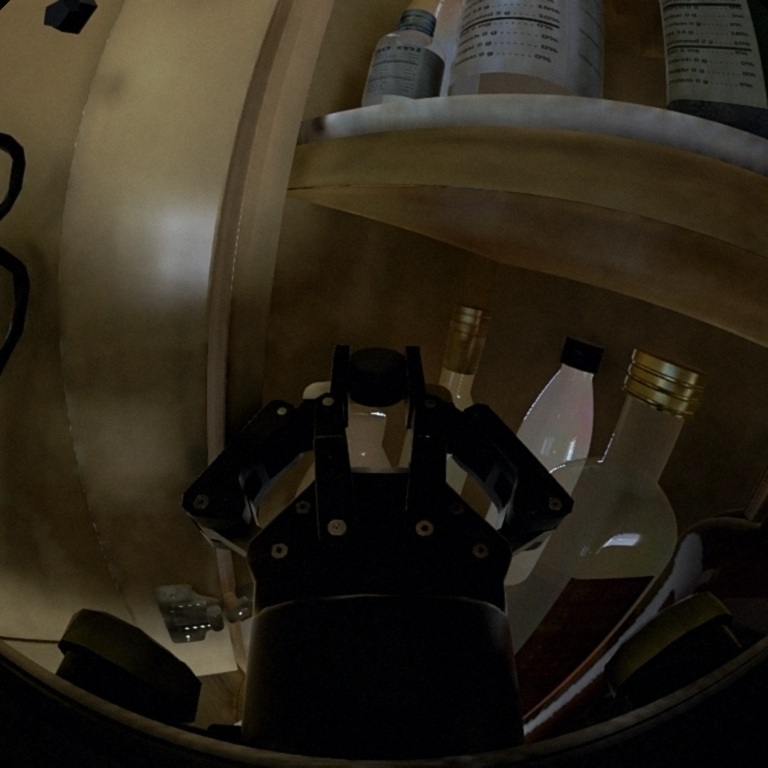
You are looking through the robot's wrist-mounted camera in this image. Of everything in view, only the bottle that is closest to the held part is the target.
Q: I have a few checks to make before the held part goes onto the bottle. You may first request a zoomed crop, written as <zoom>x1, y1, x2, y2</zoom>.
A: <zoom>320, 320, 440, 440</zoom>
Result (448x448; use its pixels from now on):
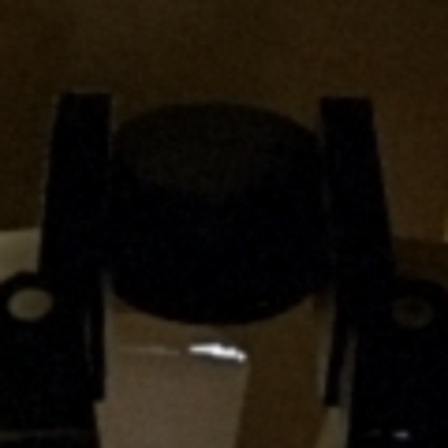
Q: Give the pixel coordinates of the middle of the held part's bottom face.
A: (210, 268)
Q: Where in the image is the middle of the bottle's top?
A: (161, 350)
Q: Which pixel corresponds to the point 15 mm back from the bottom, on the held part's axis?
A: (213, 171)
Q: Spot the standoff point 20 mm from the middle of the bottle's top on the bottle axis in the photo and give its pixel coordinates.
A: (184, 216)
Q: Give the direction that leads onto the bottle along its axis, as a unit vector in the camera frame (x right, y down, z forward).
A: [-0.18, 0.93, 0.32]
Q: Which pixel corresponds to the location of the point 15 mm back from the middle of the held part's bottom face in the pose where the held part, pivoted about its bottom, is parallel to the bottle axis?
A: (229, 165)
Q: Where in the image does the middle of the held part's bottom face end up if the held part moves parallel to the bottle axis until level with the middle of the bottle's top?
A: (195, 355)
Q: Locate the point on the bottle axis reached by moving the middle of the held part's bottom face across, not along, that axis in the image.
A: (176, 263)
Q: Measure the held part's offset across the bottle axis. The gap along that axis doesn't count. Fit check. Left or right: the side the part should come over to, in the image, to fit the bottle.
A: Left
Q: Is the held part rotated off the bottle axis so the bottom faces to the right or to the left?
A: right
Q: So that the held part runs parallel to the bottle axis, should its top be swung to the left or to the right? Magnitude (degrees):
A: right, 8 deg
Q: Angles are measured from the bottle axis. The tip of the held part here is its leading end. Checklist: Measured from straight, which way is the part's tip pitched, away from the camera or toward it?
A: The tip is pitched 11° away from the camera.
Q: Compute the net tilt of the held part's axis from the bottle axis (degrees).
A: 13 deg
